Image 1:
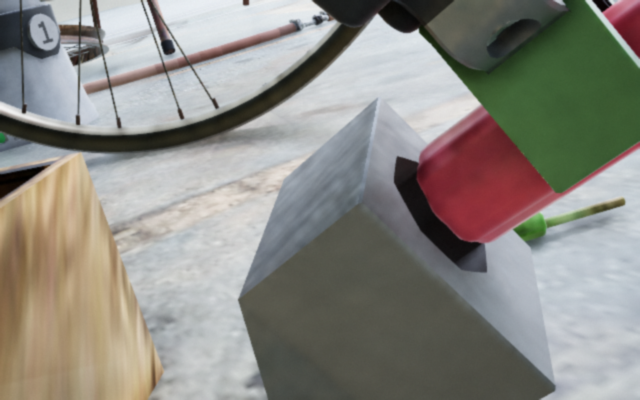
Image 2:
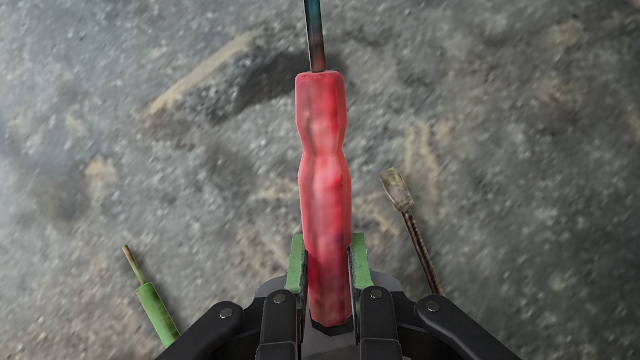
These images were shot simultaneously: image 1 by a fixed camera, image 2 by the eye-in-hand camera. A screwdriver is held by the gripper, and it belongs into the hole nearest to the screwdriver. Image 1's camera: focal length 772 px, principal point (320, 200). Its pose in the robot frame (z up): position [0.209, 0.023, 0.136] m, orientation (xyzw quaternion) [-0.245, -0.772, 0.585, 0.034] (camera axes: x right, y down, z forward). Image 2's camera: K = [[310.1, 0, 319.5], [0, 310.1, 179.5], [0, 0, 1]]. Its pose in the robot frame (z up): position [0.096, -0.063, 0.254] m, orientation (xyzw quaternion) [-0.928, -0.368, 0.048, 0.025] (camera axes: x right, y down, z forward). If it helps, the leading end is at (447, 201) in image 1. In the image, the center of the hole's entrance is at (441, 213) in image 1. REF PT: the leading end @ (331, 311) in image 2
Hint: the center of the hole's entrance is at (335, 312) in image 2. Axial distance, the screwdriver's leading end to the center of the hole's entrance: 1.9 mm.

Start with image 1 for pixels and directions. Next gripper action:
Tilt the screwdriver's rear end 3.2 degrees away from the camera, pivoting on its leading end. Then guide it straight in.
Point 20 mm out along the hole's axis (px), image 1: (519, 155)
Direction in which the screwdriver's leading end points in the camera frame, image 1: [-0.69, 0.54, 0.49]
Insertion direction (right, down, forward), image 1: [-0.69, 0.57, 0.44]
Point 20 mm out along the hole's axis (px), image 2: (331, 285)
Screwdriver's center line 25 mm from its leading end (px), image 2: (328, 275)
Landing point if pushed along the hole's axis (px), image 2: (331, 314)
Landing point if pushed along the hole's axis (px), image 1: (440, 207)
